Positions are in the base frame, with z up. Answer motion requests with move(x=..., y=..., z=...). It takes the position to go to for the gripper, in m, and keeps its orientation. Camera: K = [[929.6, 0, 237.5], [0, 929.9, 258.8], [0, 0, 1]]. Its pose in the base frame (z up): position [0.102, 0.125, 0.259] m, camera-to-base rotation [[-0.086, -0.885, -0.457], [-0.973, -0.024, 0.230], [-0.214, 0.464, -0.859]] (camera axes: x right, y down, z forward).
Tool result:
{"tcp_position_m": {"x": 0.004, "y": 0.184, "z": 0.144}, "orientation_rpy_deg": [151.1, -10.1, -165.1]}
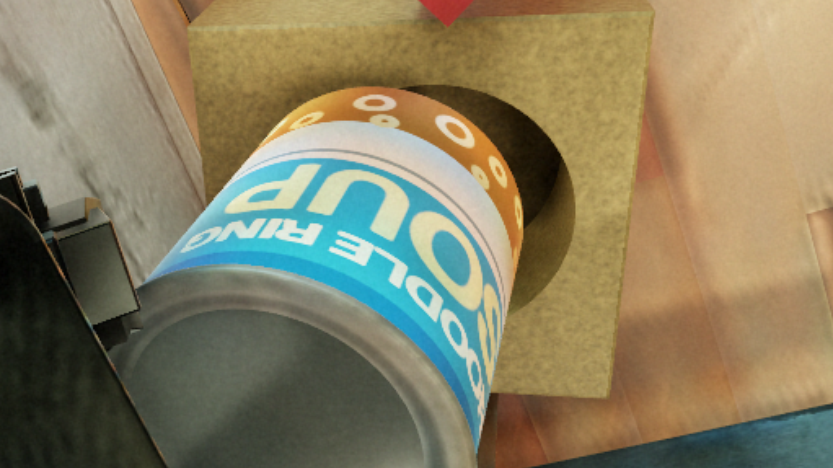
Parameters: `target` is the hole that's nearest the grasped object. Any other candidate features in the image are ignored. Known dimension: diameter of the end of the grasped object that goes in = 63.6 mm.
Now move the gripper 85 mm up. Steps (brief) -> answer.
Now at {"x": 0.004, "y": 0.184, "z": 0.144}
Move by {"x": 0.000, "y": 0.000, "z": 0.085}
x: 0.004 + 0.000 = 0.004
y: 0.184 + 0.000 = 0.184
z: 0.144 + 0.085 = 0.229
Answer: move(x=0.004, y=0.184, z=0.229)
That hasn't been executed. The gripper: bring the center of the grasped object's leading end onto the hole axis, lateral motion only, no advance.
move(x=0.000, y=0.173, z=0.144)
